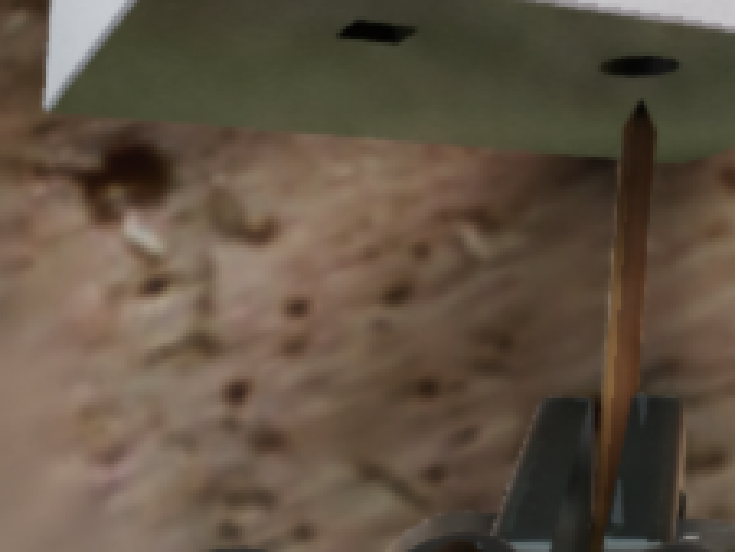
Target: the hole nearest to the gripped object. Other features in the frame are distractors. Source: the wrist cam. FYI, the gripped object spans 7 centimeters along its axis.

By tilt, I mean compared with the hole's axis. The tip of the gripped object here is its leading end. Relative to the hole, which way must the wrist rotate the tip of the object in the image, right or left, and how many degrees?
Left, 6 degrees
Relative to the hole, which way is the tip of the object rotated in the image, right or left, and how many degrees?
Right, 6 degrees
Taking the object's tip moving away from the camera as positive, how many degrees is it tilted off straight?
-7°
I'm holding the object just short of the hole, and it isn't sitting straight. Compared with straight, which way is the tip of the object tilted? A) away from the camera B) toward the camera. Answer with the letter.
B
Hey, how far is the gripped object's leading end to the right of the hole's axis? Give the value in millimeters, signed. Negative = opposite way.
0
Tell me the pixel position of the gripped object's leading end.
(641, 98)
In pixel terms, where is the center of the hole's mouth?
(639, 66)
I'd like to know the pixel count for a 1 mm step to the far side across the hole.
2.0
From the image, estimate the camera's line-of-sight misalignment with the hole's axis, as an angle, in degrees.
75
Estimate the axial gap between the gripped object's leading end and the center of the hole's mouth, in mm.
3
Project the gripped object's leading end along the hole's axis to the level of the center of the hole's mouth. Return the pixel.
(640, 77)
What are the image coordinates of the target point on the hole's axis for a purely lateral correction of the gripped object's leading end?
(639, 87)
